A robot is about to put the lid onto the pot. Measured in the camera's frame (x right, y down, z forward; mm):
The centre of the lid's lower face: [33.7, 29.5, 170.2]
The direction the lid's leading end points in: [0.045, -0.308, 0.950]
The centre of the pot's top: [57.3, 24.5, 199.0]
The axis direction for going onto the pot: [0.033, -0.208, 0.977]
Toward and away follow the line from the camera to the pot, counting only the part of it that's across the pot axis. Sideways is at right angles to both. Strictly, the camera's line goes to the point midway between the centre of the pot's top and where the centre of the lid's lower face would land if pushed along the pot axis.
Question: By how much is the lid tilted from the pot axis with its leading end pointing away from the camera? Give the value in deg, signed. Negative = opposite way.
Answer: -5

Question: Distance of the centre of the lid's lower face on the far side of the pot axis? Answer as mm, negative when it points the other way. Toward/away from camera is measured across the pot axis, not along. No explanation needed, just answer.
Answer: -13

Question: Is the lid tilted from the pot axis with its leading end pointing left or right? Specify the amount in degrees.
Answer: right, 4 deg

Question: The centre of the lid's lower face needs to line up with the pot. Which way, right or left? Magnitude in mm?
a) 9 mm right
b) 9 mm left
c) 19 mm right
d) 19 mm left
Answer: c
